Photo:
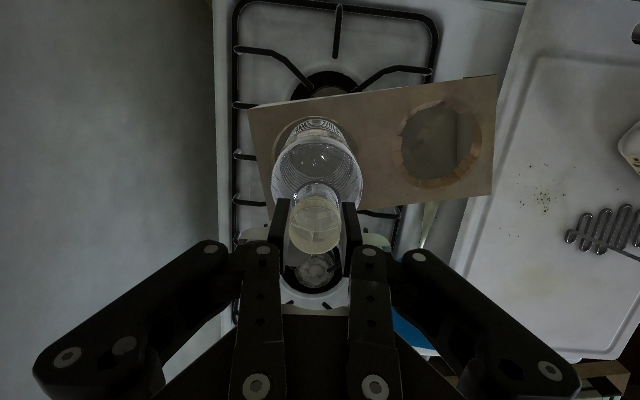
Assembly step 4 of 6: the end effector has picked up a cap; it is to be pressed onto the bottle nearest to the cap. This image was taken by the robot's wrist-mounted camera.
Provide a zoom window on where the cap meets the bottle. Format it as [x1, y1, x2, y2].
[280, 170, 380, 270]
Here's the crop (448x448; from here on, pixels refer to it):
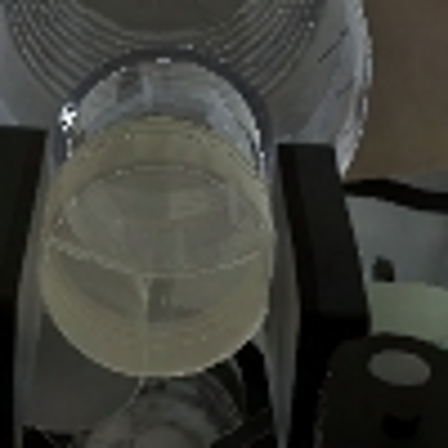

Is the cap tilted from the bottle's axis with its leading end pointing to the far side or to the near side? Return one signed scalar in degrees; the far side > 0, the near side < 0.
1

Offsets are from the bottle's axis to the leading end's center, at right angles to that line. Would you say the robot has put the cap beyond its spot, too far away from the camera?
Yes
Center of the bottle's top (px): (164, 185)
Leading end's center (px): (157, 227)
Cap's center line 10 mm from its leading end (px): (158, 262)
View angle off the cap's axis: 23°
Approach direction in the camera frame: [-0.01, -0.35, 0.94]
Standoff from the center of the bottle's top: 3.8 mm
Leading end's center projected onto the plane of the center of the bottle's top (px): (158, 214)
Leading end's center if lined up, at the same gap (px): (164, 198)
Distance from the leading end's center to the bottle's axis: 3.9 mm
